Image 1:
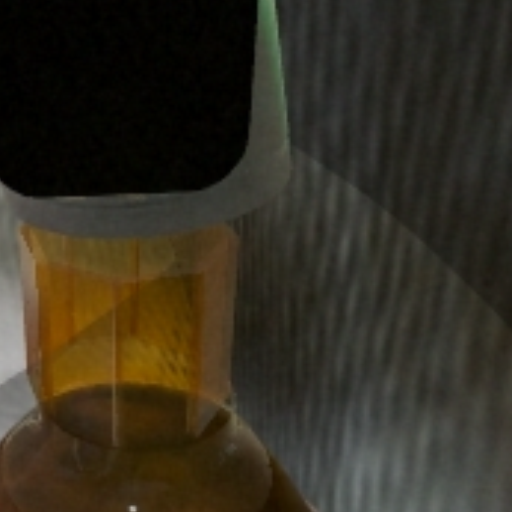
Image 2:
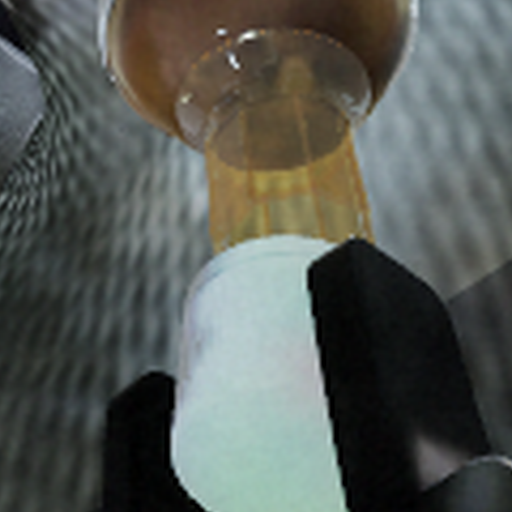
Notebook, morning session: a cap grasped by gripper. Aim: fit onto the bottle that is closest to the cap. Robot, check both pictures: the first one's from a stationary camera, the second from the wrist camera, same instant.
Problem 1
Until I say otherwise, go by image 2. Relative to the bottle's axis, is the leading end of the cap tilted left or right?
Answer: Right
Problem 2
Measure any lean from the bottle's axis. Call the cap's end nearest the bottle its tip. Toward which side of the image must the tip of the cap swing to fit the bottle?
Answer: Left
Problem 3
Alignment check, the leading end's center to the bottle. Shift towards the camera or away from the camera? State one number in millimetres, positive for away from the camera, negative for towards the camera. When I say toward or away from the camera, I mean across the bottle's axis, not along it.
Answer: -4
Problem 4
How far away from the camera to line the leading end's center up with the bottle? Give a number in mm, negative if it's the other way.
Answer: -4
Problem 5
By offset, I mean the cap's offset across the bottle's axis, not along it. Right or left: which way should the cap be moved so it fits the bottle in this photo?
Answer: right
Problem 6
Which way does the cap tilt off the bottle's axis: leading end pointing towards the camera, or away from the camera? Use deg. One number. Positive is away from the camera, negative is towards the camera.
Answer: 6
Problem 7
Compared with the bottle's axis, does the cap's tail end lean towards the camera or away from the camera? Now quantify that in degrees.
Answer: Towards, 6°
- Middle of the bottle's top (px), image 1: (126, 231)
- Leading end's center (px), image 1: (145, 176)
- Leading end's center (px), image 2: (287, 312)
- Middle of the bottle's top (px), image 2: (295, 247)
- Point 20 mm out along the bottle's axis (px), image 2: (313, 367)
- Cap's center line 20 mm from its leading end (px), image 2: (291, 438)
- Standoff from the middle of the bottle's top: 8 mm
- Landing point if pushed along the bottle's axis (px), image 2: (281, 265)
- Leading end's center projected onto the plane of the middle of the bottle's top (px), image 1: (144, 246)
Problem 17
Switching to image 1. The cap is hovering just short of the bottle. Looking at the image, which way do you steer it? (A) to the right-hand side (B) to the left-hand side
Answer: B
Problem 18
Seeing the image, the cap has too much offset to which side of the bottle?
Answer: The right
